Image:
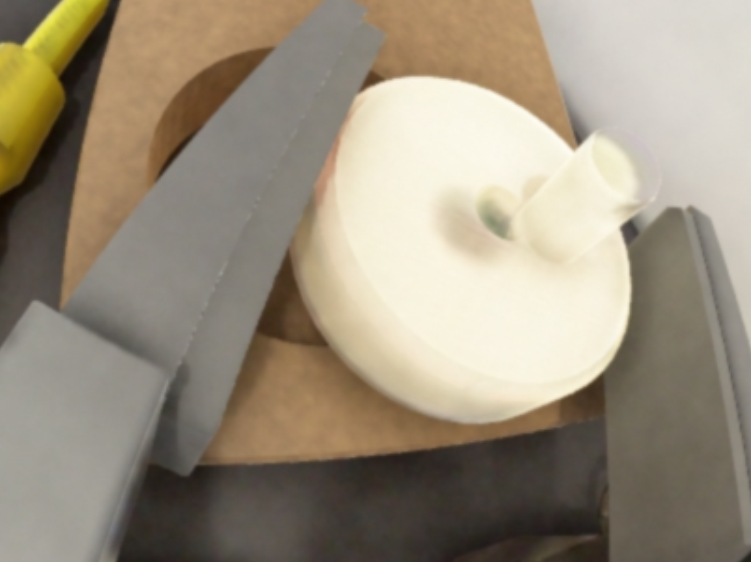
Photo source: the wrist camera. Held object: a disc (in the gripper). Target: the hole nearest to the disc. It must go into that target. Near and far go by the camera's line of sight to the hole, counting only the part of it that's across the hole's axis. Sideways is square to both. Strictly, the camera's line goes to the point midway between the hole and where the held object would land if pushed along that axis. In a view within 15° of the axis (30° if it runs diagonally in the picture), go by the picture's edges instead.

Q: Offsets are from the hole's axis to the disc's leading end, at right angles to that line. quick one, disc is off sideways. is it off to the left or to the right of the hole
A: to the right
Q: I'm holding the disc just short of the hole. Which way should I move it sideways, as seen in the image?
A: Left.
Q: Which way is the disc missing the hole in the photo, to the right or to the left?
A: It's missing it to the right.
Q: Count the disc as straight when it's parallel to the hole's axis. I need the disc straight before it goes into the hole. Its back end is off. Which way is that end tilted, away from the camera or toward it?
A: Away from the camera.
